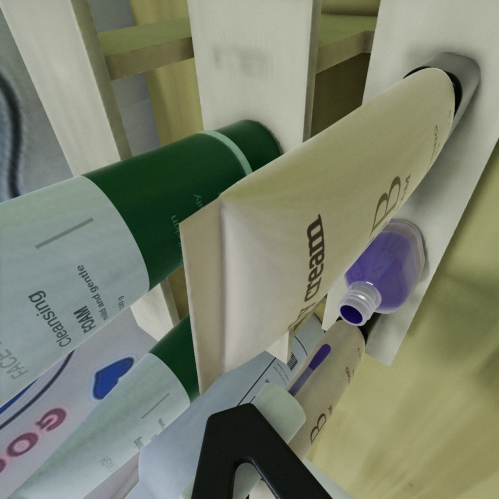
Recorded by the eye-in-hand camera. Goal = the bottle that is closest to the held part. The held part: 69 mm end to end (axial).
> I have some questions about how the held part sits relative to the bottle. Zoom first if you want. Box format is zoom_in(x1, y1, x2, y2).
zoom_in(250, 260, 410, 420)
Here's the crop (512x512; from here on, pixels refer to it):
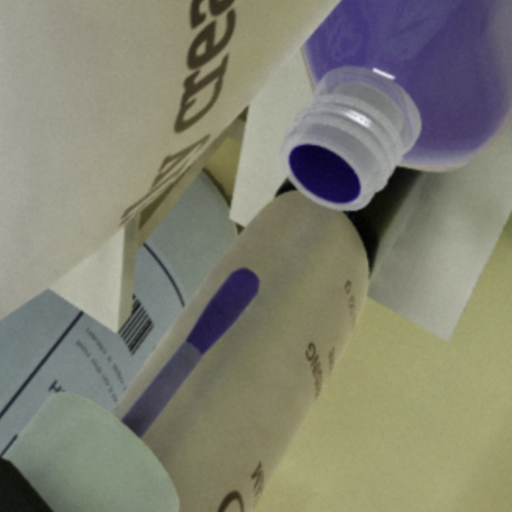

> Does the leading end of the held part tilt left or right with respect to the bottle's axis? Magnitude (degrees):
Right, 3 degrees

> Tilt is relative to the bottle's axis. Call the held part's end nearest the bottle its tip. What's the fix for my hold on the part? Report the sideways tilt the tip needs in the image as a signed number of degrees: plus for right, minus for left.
-3°

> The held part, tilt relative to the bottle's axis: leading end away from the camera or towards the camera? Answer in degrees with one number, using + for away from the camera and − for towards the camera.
-1

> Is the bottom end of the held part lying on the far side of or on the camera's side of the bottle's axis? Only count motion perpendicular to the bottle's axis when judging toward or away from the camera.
Far side

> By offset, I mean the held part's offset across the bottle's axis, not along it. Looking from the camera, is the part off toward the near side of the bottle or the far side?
Far side
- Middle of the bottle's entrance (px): (323, 174)
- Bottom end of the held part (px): (249, 276)
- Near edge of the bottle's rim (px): (336, 155)
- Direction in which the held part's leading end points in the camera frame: [0.66, -0.52, 0.55]
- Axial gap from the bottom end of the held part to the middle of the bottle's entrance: 13 mm
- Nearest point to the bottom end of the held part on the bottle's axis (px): (274, 247)
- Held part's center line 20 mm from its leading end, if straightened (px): (161, 405)
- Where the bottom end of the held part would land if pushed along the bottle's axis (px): (297, 205)
